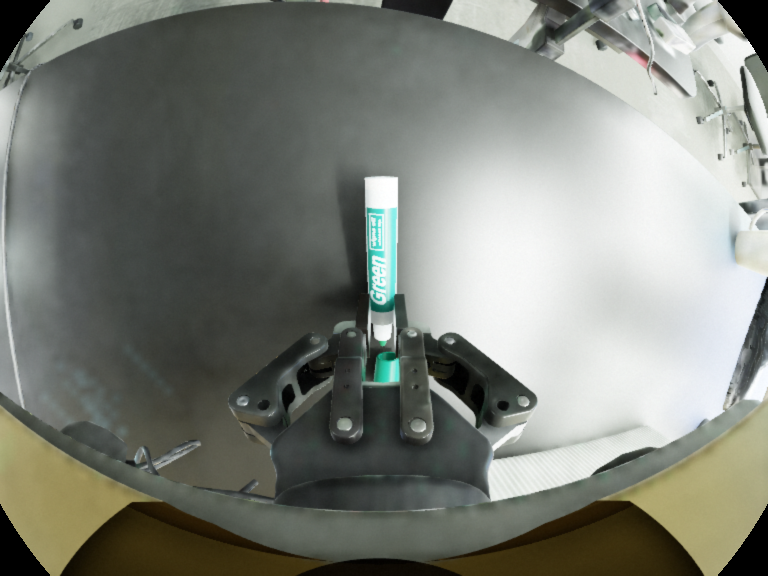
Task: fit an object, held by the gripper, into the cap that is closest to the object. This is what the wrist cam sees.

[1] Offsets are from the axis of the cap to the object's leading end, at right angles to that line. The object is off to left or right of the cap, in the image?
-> Left
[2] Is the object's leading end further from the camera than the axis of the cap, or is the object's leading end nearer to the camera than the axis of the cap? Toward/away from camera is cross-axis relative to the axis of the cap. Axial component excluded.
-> Further
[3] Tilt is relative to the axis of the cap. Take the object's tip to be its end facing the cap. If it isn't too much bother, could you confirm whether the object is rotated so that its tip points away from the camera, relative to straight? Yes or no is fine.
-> Yes
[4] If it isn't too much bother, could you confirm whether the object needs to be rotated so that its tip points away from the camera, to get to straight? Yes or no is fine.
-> No
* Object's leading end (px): (382, 345)
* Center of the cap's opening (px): (388, 356)
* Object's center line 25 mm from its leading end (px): (382, 313)
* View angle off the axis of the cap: 65 deg
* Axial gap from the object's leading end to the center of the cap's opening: 7 mm
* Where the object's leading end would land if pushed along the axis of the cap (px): (382, 354)
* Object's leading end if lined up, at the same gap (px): (388, 347)
